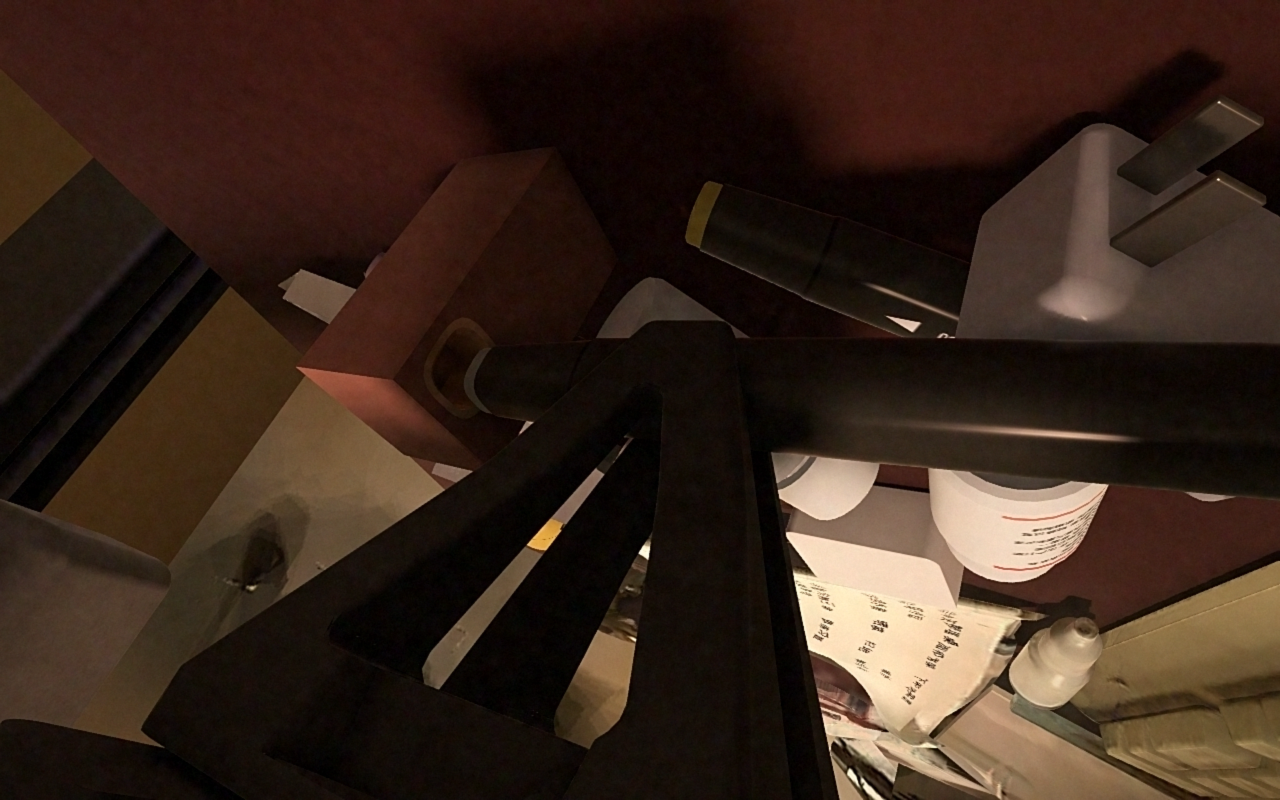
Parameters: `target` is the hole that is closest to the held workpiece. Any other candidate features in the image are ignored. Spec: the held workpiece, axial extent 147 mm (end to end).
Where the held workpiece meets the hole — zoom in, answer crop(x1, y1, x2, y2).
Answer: crop(370, 280, 570, 480)
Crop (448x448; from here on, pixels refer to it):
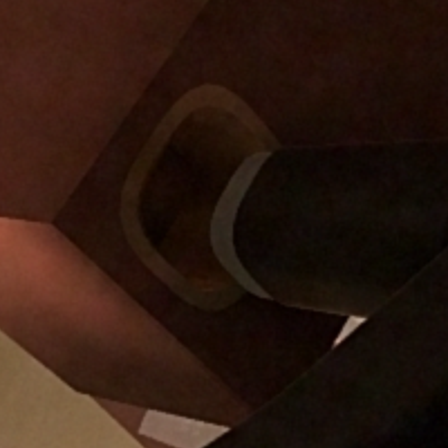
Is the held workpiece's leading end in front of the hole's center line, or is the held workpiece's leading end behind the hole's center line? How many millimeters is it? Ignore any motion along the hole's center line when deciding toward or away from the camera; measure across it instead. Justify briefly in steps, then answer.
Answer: Leading end at [258, 225], hole at [213, 198]
Gap along the axis ≈ 3.0 mm
Pushed straight in, it lands at [233, 222]
Its miss has a component of 22.9 px away from the viewer
Scale that way ≈ 8.93 px/mm
Offset = 22.9 / 8.93 = 2.6 mm
Final answer: behind, 2.6 mm
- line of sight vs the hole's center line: 42°
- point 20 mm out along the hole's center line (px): [392, 219]
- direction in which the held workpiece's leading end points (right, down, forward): [-0.87, -0.06, 0.50]
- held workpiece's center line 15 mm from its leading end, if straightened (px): [391, 242]
